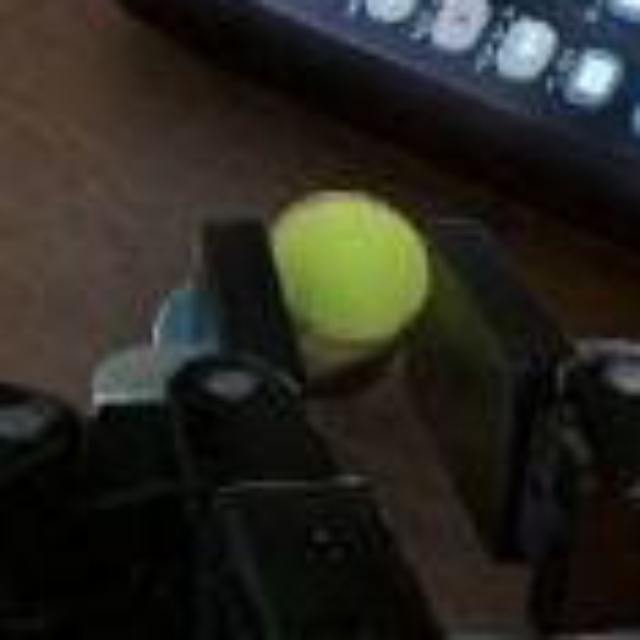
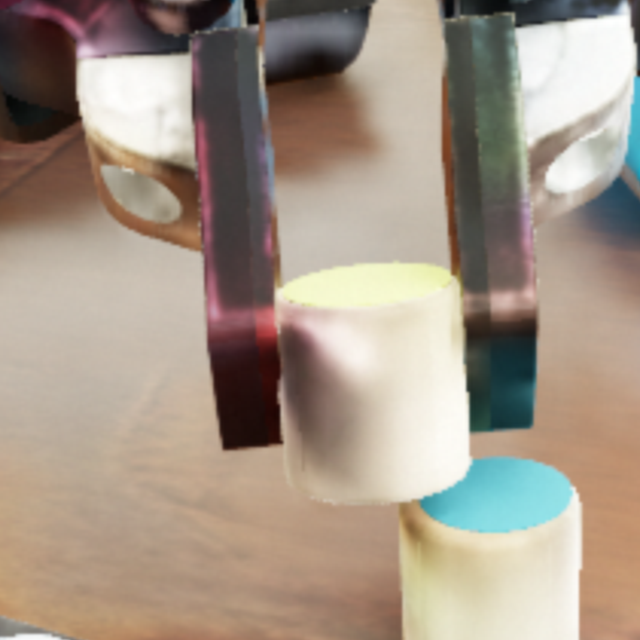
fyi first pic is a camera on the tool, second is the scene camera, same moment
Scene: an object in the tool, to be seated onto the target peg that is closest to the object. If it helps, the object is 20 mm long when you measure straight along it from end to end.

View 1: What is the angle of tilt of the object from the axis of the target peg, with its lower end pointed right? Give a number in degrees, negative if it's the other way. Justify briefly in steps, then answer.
Lower end at (321, 329)
10 mm back along its center line: (335, 297)
If it were straight, that would be at (332, 285)
The difference has a component of 4.6 px right
At about 8.88 px/mm, that's 4.6 / 8.88 = 0.5 mm
Its tail end leans asin(0.5 / 10) = 3° that way, so its lower end points left
Answer: -3
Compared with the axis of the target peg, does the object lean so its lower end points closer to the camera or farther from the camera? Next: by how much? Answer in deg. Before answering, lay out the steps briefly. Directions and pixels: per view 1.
If it were straight, the object would be seen about 31° from end-on
It's seen about 24° from end-on
Its tail end leans 31 - 24 = 7° closer to the camera, so its lower end points farther from the camera
Answer: 7 degrees farther
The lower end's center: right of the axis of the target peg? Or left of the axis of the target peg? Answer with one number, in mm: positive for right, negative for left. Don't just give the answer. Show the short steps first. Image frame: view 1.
Lower end at (321, 329), target peg at (228, 333)
Gap along the axis ≈ 2.5 mm
Pushed straight on, it lands at (319, 340)
Its miss has a component of 90.1 px right
Scale that way ≈ 8.32 px/mm
Offset = 90.1 / 8.32 = 10.8 mm
Answer: 10.8
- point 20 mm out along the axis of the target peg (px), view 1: (242, 243)
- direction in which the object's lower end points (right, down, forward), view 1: [-0.02, 0.45, 0.89]
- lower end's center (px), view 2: (378, 475)
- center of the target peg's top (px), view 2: (488, 496)
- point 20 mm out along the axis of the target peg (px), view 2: (485, 308)
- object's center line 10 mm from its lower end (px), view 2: (371, 378)
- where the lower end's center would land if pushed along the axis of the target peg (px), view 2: (379, 497)
